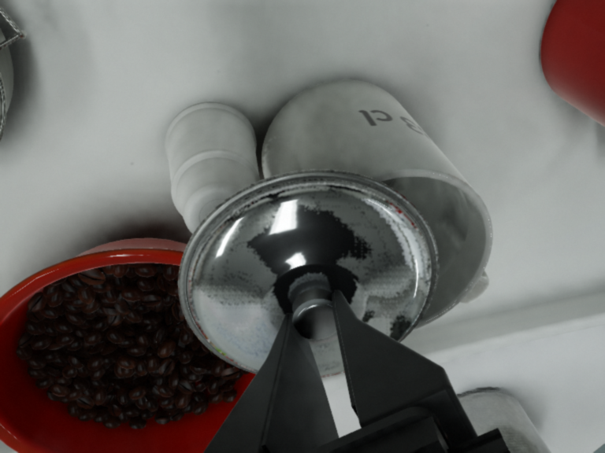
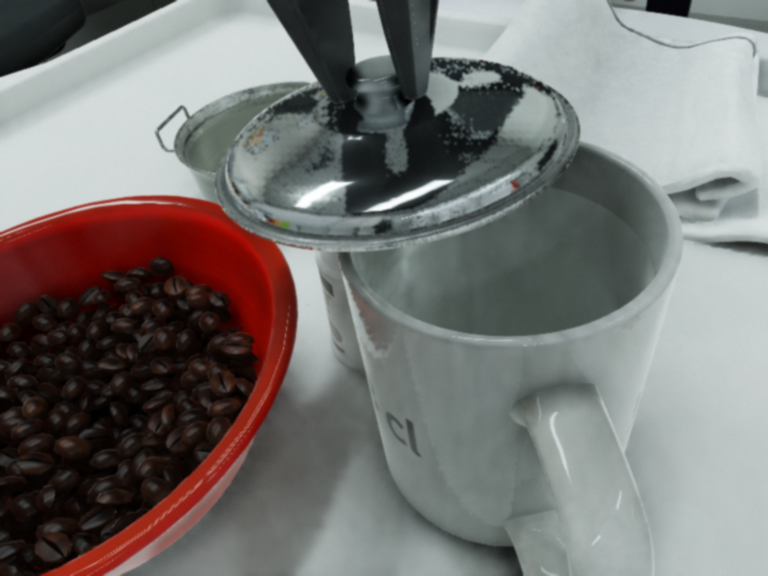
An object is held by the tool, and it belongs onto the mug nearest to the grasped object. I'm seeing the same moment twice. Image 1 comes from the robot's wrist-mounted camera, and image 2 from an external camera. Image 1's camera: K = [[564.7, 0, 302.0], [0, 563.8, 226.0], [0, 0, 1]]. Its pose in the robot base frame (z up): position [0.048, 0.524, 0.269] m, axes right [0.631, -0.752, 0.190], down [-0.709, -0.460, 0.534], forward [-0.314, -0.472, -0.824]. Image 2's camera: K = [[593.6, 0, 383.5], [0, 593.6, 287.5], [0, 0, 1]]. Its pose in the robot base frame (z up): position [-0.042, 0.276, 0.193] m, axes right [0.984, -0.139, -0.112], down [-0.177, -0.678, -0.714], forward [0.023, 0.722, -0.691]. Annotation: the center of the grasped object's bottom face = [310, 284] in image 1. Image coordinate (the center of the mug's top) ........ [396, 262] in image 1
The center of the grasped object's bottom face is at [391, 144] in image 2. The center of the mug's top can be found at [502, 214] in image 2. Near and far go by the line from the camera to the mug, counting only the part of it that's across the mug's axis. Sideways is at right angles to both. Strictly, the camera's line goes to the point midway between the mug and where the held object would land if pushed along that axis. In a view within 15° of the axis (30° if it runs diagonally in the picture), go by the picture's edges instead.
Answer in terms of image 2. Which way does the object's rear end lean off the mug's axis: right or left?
left

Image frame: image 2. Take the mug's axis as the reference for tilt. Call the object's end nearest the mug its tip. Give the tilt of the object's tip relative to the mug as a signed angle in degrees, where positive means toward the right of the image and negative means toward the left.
+3°

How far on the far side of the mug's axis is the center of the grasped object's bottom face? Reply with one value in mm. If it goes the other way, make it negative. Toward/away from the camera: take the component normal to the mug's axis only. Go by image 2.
23.0

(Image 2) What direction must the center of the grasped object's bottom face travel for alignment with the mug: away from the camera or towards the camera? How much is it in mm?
towards, 23.0 mm

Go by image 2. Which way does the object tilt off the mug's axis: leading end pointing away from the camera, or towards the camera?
towards

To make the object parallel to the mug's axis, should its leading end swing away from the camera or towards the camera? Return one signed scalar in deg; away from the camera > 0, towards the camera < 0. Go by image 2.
3

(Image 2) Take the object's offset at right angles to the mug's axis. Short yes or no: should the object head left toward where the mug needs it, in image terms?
No

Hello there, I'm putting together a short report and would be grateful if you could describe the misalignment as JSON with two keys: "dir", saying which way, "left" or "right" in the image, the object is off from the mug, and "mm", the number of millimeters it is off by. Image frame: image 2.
{"dir": "left", "mm": 26.9}

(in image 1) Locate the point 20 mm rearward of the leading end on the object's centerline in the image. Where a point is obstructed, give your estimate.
[317, 321]

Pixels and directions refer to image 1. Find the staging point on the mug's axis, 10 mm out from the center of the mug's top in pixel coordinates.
[404, 278]

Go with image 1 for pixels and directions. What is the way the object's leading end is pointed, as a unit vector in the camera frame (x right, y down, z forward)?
[-0.11, -0.53, 0.84]

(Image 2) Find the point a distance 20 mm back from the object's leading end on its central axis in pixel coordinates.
[378, 69]

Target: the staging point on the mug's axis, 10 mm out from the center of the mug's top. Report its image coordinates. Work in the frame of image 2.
[503, 179]

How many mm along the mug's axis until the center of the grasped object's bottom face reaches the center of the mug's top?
7.9 mm

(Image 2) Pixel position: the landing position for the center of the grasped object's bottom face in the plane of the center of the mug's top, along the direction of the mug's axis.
[394, 169]

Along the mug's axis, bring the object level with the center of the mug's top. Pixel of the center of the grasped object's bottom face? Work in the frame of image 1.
[306, 271]
